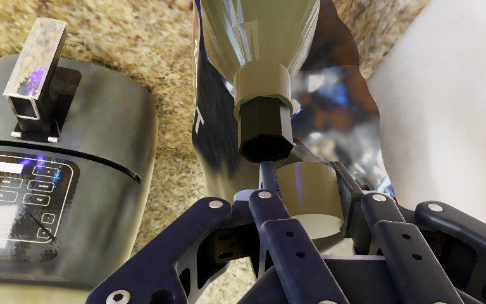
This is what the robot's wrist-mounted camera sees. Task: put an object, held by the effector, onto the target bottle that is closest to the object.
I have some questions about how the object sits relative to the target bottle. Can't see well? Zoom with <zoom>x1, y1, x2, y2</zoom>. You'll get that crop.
<zoom>170, 70, 390, 290</zoom>
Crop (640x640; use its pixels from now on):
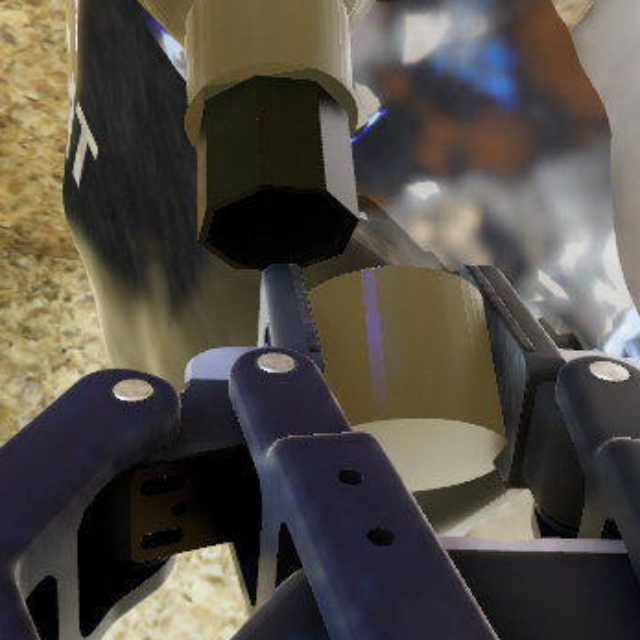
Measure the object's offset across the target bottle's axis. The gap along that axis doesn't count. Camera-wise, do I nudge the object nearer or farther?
nearer
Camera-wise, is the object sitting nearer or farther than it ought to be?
farther
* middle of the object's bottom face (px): [385, 313]
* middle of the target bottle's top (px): [277, 231]
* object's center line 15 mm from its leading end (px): [394, 395]
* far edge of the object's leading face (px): [385, 355]
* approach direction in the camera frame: [-0.01, -0.84, 0.54]
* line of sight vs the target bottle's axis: 57°
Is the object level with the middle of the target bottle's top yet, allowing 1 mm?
no
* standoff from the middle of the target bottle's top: 8 mm
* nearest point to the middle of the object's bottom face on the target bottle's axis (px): [279, 276]
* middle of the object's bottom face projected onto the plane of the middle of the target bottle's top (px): [380, 270]
